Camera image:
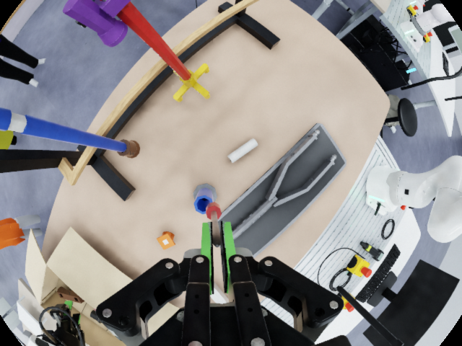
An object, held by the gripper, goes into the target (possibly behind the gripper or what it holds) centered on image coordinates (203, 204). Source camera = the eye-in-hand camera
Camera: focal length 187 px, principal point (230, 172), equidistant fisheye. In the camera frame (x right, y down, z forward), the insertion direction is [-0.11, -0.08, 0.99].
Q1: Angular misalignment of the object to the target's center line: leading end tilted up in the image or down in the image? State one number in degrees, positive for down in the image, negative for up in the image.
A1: 0
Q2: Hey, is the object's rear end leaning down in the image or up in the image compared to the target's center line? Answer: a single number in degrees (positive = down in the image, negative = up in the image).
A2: 0
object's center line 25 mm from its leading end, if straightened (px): (213, 214)
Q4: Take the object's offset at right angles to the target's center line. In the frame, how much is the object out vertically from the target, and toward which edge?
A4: 7.3 mm, toward the top edge
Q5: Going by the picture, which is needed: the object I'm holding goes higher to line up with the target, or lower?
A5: lower
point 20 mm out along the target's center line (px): (203, 208)
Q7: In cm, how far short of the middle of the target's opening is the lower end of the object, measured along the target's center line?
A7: Unclear when looking along the axis: about 3.80 to 6.90 cm. A side view would help.
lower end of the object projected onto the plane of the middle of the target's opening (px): (212, 200)
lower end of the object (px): (213, 208)
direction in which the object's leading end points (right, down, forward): [-0.12, -0.07, 0.99]
